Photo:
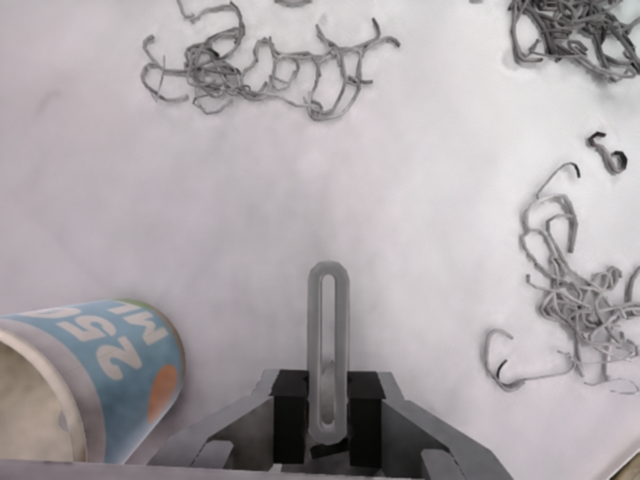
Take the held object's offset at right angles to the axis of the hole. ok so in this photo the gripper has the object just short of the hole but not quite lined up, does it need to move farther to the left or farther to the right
farther to the right

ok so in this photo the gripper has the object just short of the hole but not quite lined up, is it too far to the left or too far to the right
too far to the left

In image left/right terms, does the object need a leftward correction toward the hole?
No

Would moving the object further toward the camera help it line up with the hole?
No

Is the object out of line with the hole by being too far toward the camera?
Yes

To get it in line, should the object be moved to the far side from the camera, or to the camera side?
To the far side from the camera, 1 mm.

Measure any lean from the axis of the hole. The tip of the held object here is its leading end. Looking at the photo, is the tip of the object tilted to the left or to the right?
To the left.

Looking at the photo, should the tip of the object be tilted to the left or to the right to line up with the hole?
To the right.

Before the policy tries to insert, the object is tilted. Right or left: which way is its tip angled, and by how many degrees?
Left, 16 degrees
